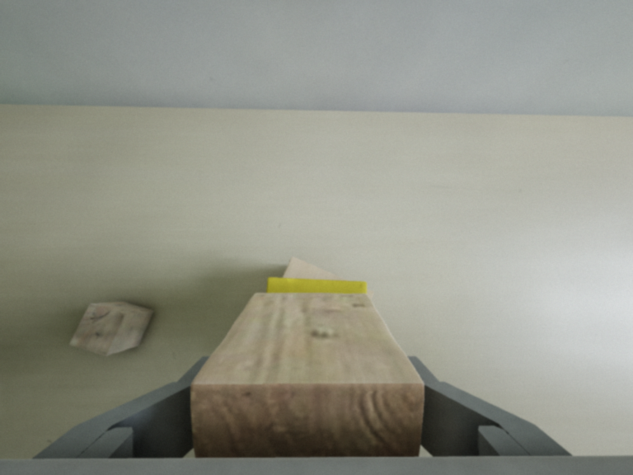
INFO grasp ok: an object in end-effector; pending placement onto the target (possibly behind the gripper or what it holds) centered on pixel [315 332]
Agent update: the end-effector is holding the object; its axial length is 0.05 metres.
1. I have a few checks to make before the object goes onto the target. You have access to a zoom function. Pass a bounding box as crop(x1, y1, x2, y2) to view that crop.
crop(150, 155, 470, 475)
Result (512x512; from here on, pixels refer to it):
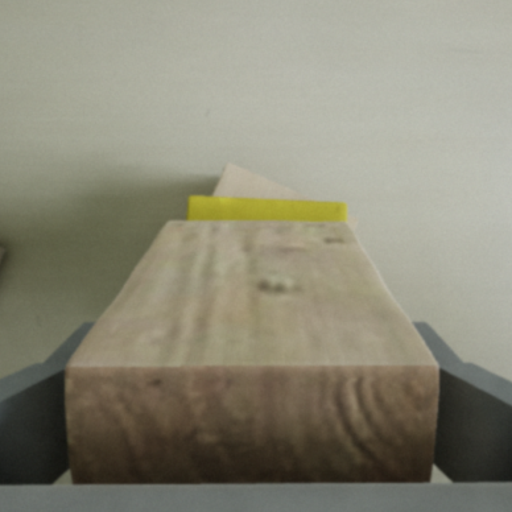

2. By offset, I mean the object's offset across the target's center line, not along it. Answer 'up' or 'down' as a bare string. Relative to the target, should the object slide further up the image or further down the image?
up

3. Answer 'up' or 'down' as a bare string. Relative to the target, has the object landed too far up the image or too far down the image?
down

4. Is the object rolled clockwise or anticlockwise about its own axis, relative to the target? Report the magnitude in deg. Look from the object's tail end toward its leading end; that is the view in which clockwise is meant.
2.3° anticlockwise

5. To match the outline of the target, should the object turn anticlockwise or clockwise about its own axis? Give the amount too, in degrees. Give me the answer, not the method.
2.3° clockwise

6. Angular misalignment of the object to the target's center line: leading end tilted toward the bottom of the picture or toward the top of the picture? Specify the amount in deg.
21.1° up

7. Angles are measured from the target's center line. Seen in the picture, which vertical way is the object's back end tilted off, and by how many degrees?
Down, 21.1°

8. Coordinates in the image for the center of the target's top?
x=264, y=284

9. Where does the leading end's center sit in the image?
x=256, y=302

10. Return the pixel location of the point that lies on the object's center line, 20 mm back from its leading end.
x=255, y=357

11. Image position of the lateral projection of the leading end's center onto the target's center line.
x=266, y=299

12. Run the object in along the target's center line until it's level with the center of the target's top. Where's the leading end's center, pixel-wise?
x=257, y=287
